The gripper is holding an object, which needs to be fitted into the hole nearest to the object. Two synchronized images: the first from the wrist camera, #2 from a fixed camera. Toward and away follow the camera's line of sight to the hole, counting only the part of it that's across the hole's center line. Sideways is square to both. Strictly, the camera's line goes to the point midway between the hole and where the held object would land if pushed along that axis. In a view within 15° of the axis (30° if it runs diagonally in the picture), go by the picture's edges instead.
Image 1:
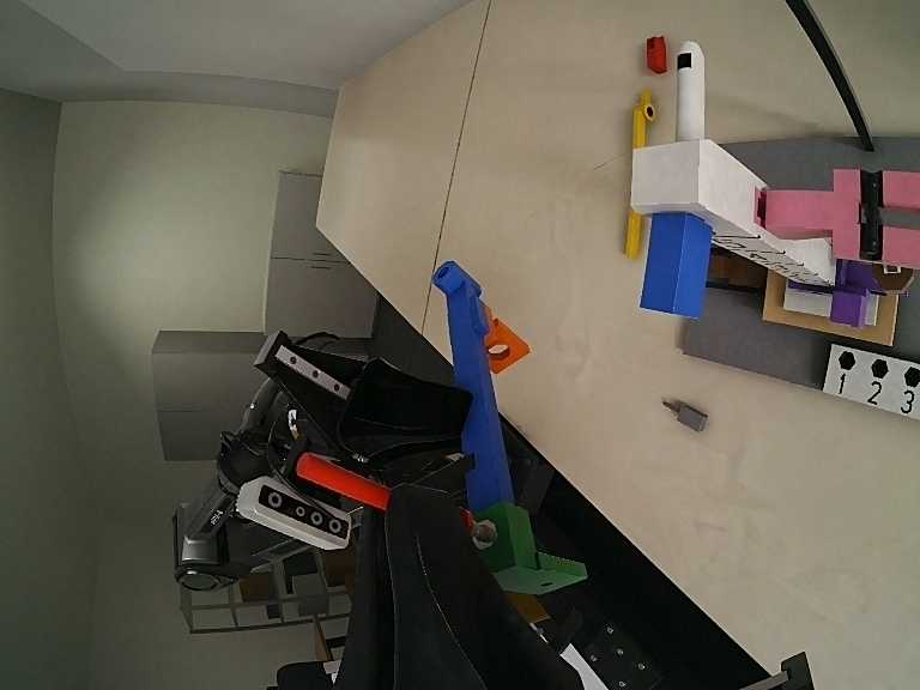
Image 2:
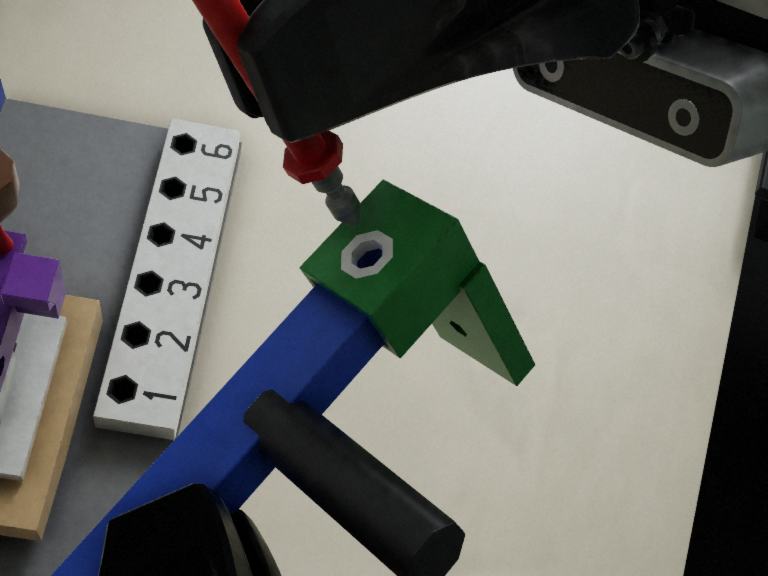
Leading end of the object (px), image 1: (494, 536)
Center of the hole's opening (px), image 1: (484, 534)
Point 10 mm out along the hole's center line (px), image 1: (466, 529)
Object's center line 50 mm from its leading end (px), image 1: (387, 499)
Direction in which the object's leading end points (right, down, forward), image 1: [0.65, 0.50, 0.57]
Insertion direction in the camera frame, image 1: [0.65, 0.50, 0.58]
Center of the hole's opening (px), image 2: (367, 254)
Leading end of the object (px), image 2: (353, 220)
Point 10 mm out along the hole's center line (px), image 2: (347, 223)
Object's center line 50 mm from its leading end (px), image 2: (239, 37)
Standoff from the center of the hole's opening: 2.9 mm
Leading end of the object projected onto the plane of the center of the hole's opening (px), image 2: (359, 229)
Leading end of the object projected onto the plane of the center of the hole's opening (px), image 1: (499, 538)
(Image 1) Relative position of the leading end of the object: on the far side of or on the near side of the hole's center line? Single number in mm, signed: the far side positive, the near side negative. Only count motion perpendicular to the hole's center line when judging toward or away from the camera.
-7.3
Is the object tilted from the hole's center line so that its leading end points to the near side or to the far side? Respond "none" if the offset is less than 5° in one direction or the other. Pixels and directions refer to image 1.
none
